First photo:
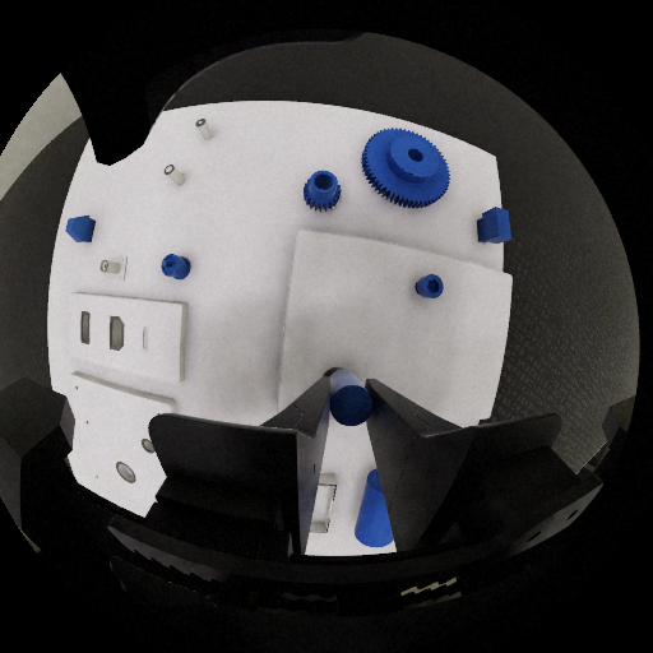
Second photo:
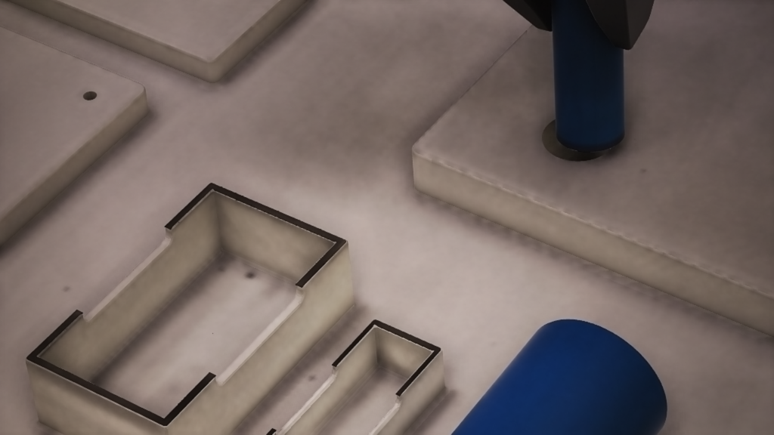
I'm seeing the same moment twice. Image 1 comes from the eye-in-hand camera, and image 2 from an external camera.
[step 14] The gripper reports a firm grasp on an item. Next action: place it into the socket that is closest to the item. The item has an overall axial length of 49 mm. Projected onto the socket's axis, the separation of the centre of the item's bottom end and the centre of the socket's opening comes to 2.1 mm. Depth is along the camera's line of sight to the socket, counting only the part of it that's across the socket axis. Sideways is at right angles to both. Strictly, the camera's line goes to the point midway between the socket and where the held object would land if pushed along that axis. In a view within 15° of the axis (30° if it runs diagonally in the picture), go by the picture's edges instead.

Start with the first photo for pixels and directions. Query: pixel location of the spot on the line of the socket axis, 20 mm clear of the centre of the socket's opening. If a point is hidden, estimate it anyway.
(341, 393)

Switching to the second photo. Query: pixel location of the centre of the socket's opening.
(578, 136)

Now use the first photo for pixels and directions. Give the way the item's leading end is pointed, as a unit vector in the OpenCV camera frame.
[0.00, 0.05, 1.00]

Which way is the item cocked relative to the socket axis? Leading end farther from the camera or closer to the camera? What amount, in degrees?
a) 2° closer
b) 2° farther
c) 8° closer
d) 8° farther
d

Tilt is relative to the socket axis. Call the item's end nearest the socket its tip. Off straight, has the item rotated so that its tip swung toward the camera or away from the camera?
Away from the camera

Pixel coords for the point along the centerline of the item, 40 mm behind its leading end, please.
(349, 400)

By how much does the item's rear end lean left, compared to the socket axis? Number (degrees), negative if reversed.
1

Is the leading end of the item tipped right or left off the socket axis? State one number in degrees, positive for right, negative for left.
1

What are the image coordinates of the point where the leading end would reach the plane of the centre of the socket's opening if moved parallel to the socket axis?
(342, 382)

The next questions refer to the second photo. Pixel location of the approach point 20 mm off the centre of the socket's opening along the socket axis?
(577, 70)

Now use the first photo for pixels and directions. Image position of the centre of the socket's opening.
(336, 381)

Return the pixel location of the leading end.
(342, 383)

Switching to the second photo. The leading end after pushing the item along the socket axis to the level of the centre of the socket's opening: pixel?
(590, 141)

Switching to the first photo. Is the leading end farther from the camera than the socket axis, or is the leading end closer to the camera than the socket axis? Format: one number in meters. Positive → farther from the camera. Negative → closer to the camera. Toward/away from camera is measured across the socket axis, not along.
0.002

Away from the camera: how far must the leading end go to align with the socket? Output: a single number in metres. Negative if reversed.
-0.002

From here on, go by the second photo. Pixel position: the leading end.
(590, 134)

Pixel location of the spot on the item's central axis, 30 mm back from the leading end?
(587, 22)

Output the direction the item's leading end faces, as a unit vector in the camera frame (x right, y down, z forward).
[0.07, 0.82, 0.56]
